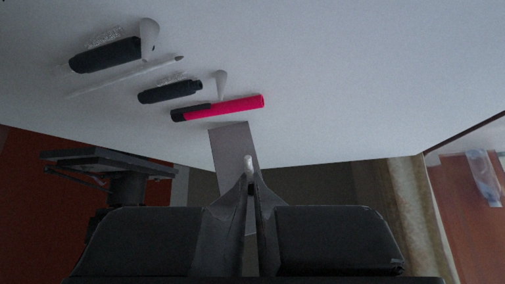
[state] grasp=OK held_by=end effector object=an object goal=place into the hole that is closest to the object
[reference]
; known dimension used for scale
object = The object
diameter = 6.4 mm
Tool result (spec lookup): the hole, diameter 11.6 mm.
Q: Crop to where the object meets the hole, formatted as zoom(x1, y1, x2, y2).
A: zoom(210, 140, 310, 240)
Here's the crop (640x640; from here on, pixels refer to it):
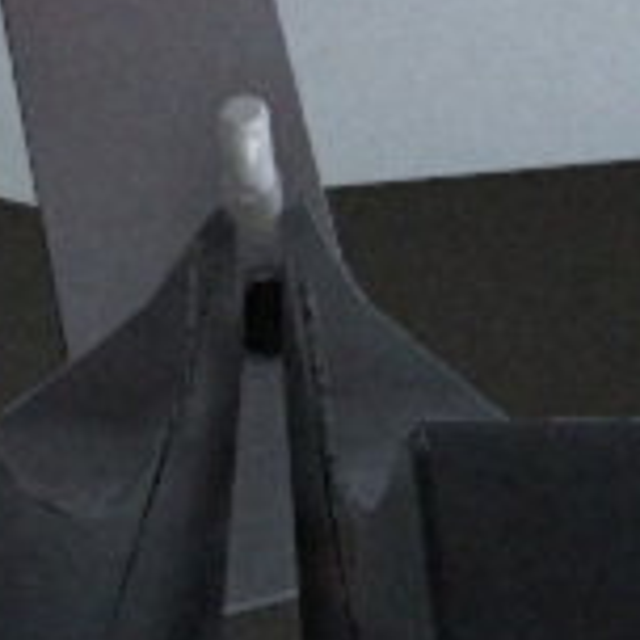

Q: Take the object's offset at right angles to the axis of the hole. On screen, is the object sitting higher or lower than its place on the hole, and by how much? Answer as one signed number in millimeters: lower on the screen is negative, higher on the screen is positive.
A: +8.0 mm

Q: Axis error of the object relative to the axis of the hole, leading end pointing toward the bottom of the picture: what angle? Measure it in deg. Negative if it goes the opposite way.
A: 28

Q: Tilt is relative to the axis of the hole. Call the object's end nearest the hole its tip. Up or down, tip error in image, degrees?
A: Down 28°

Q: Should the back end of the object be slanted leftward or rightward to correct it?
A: It should be slanted rightward.

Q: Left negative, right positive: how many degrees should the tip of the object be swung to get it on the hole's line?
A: -3°

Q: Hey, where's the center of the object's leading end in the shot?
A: (257, 229)

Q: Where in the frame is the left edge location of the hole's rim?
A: (227, 313)

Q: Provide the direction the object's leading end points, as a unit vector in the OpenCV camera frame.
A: [0.06, 0.70, 0.71]

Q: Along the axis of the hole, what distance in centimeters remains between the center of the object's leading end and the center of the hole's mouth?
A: Can't tell exactly when looking along the axis: probably 1.50 to 3.40 cm. A look from the side would settle it.

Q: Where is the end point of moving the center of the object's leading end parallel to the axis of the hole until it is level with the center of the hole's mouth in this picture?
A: (262, 255)

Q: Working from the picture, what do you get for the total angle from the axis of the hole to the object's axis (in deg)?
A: 28
